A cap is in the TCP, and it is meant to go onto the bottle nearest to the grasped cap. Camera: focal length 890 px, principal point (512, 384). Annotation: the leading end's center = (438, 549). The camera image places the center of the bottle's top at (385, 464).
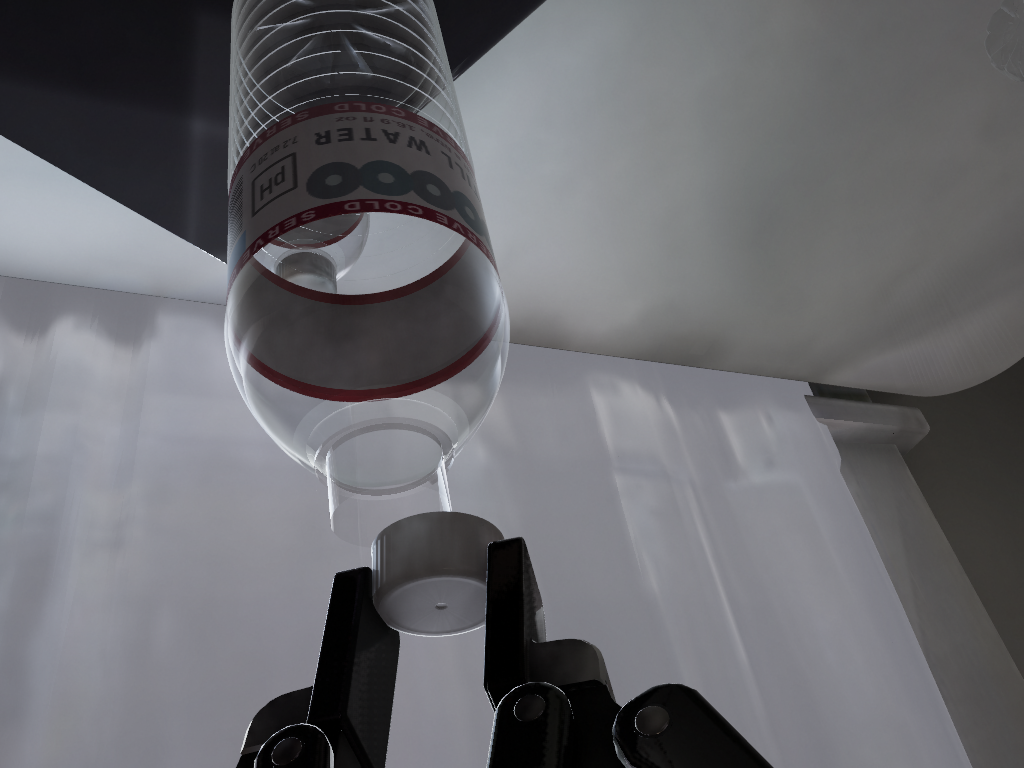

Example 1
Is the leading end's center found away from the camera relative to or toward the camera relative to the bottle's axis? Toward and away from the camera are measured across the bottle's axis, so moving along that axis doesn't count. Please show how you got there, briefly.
Leading end at (438, 549), bottle at (385, 464)
Gap along the axis ≈ 15.6 mm
Pushed straight on, it lands at (429, 486)
Its miss has a component of 27.4 px away from the camera
Scale that way ≈ 2.62 px/mm
Offset = 27.4 / 2.62 = 10.5 mm
Final answer: away
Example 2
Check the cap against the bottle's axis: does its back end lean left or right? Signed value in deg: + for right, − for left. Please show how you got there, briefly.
Leading end at (438, 549)
10 mm back along its center line: (440, 593)
If it were straight, that would be at (445, 594)
The difference has a component of 4.3 px left
At about 5.08 px/mm, that's 4.3 / 5.08 = 0.8 mm
Its back end leans asin(0.8 / 10) = 5° that way, so its leading end points right
Final answer: -5
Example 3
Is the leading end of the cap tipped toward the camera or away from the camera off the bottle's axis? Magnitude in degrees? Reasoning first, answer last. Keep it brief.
If it were straight, the cap would be seen about 61° from end-on
It's seen about 58° from end-on
Its back end leans 61 - 58 = 3° toward the camera, so its leading end points away from the camera
Final answer: 3° away
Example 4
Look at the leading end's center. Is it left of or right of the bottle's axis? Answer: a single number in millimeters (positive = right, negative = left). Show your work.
Leading end at (438, 549), bottle at (385, 464)
Gap along the axis ≈ 15.6 mm
Pushed straight on, it lands at (429, 486)
Its miss has a component of 40.7 px right
Scale that way ≈ 4.78 px/mm
Offset = 40.7 / 4.78 = 8.5 mm
Final answer: 8.5
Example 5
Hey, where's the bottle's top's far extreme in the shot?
(391, 501)
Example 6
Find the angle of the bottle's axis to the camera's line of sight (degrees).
56
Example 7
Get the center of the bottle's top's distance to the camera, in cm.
18.6 cm
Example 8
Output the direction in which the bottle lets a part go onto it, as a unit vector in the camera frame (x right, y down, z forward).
[-0.18, -0.77, 0.62]
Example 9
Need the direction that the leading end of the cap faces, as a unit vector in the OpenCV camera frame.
[-0.10, -0.73, 0.67]
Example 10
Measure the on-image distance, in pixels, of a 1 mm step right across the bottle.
4.9
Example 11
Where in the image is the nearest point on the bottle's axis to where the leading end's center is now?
(392, 530)
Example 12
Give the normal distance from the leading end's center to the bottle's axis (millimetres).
13.5
